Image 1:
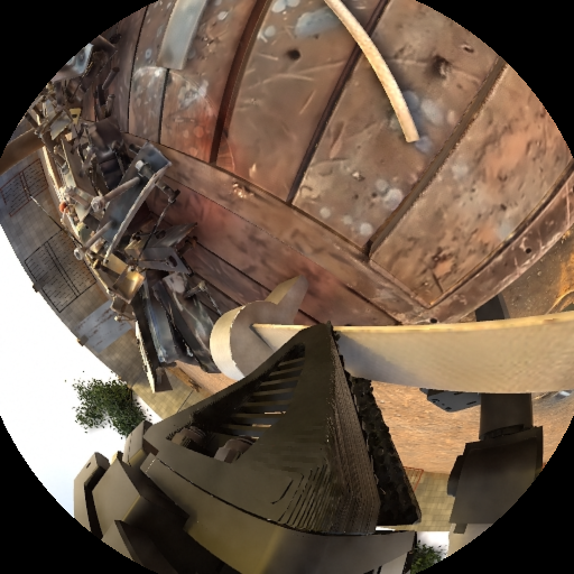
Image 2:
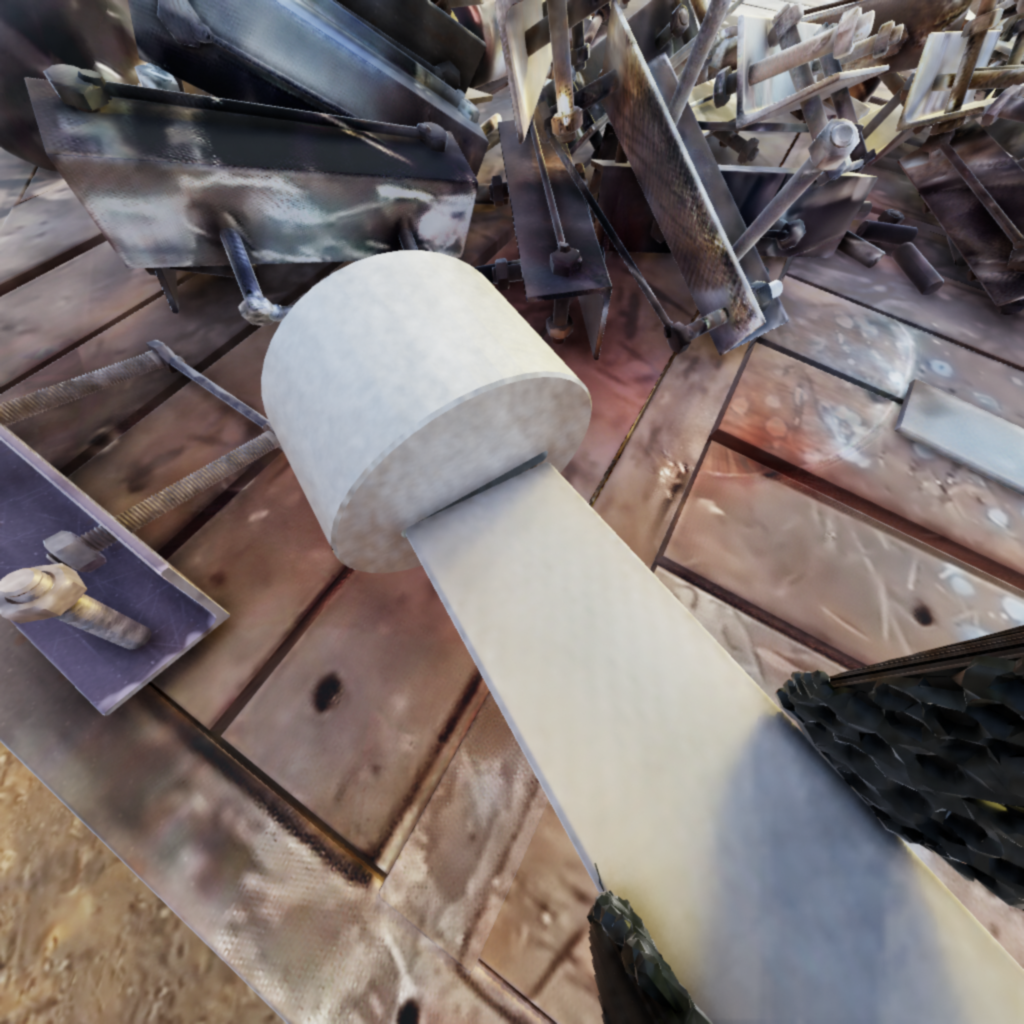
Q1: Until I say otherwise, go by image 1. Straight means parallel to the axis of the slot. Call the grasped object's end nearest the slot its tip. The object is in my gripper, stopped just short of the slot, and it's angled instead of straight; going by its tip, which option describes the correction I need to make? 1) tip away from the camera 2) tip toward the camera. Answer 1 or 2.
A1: 2
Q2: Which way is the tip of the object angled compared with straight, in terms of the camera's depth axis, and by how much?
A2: Away from the camera, 7°
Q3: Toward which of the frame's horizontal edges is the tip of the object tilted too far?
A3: Toward the top edge
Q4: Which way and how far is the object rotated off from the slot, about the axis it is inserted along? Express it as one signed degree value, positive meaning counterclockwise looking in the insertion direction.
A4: -5°
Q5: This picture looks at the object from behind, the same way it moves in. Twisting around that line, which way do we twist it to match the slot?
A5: Counterclockwise.
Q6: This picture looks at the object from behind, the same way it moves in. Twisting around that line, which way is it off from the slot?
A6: Clockwise.
